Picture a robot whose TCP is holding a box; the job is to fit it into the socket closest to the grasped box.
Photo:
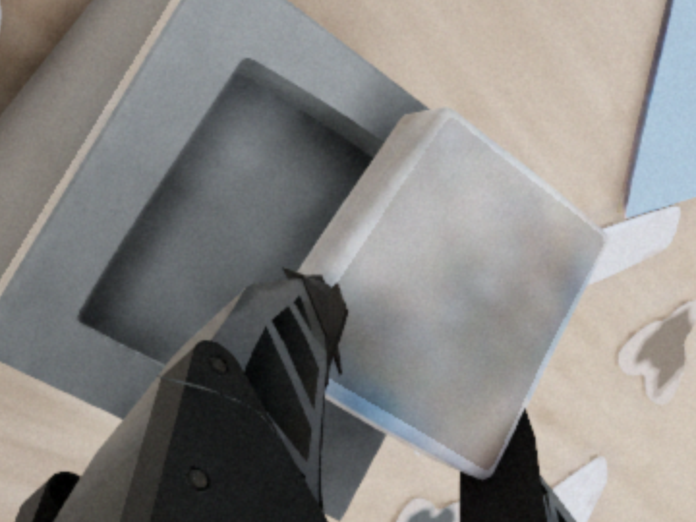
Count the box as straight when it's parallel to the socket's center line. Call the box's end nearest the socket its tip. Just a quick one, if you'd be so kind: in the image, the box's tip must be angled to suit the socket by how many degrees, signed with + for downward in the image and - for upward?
-1.7°
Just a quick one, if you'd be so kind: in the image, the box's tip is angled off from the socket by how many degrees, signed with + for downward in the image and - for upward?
+1.7°
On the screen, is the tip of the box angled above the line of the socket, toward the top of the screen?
No
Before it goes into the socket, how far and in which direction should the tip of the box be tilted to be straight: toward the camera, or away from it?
5.0° away from the camera
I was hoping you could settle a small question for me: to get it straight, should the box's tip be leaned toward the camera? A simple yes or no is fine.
No
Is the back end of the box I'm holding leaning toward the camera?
No.
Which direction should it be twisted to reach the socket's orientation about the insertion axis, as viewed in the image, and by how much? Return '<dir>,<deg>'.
counterclockwise,3.7
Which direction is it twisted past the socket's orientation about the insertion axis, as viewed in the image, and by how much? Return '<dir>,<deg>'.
clockwise,3.7
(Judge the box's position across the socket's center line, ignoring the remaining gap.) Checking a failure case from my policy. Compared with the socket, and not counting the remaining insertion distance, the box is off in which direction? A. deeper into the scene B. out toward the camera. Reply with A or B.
A
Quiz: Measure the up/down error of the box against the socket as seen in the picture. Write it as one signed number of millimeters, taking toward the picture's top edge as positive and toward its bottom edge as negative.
-6.0 mm
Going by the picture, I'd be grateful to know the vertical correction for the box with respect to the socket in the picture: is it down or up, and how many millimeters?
Up, 6.0 mm
